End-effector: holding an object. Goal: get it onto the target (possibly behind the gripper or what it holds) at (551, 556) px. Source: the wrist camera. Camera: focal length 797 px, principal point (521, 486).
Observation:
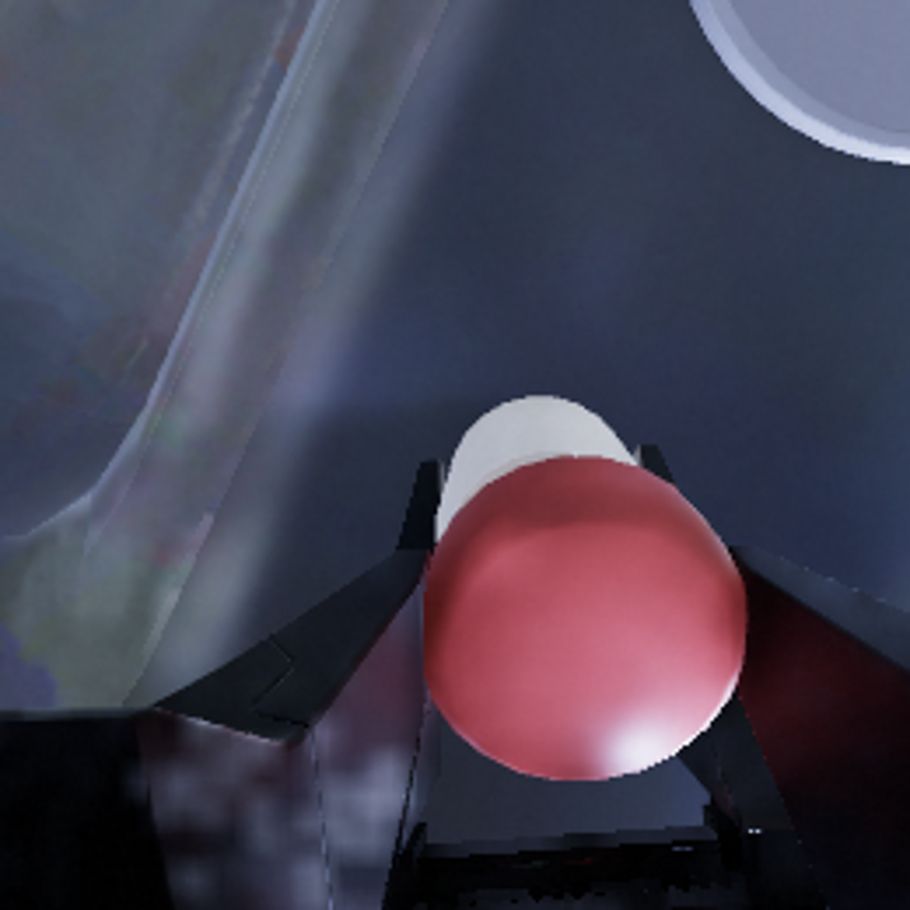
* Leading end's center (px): (574, 599)
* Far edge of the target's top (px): (571, 654)
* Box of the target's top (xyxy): [446, 453, 655, 654]
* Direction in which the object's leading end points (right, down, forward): [-0.04, -0.30, 0.95]
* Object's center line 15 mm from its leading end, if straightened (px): (584, 640)
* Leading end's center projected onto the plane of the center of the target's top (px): (566, 564)

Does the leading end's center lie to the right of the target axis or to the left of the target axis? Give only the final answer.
Right

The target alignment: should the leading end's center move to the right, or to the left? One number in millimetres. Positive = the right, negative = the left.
-2.2

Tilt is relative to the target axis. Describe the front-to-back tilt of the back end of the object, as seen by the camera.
Leaning away from the camera

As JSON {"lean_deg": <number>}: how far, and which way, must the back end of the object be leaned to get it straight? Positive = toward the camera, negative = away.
{"lean_deg": 6}

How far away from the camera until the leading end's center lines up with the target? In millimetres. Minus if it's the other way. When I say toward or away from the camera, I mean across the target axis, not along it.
-1.8

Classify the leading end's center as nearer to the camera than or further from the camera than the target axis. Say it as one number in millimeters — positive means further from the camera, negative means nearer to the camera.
1.8
